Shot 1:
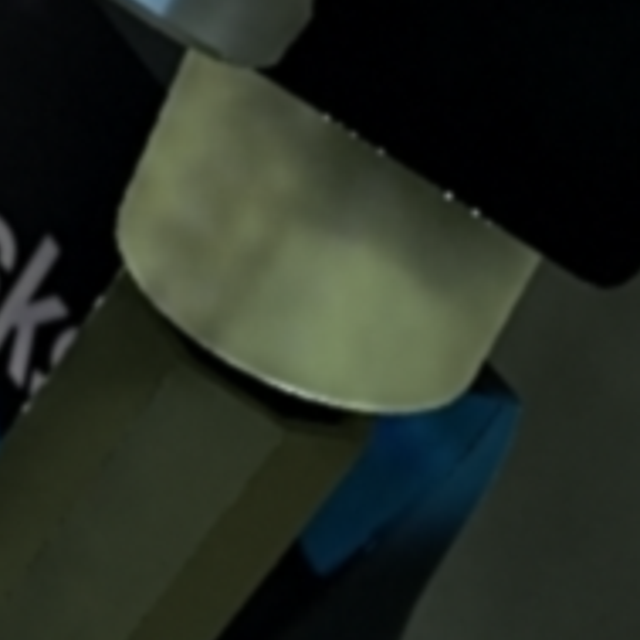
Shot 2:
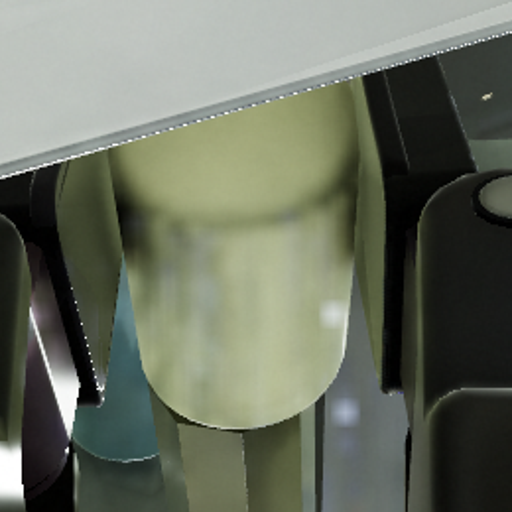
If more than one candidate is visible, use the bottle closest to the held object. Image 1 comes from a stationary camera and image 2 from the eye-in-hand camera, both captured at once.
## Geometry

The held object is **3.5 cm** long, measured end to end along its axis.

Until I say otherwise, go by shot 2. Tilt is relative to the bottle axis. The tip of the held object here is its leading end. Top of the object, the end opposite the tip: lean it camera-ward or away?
Away
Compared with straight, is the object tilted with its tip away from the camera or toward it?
It's tilted with its tip away from the camera.
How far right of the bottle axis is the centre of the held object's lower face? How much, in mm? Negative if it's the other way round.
2
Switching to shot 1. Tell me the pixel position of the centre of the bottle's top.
(256, 338)
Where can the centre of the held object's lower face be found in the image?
(295, 307)
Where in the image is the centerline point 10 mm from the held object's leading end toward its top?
(353, 180)
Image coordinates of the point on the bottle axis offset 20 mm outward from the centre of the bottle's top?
(424, 110)
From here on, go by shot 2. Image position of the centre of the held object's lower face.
(242, 347)
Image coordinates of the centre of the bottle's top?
(230, 373)
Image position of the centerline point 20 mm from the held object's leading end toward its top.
(234, 234)
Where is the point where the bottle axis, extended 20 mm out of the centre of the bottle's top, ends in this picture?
(219, 243)
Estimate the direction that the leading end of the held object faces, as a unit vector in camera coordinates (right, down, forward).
[0.11, 0.59, 0.80]
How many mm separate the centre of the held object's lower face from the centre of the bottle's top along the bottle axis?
4 mm
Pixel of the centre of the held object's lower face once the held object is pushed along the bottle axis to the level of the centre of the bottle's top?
(244, 371)
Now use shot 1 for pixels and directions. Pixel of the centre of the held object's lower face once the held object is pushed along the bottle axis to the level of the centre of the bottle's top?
(261, 352)
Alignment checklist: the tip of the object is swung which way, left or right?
right
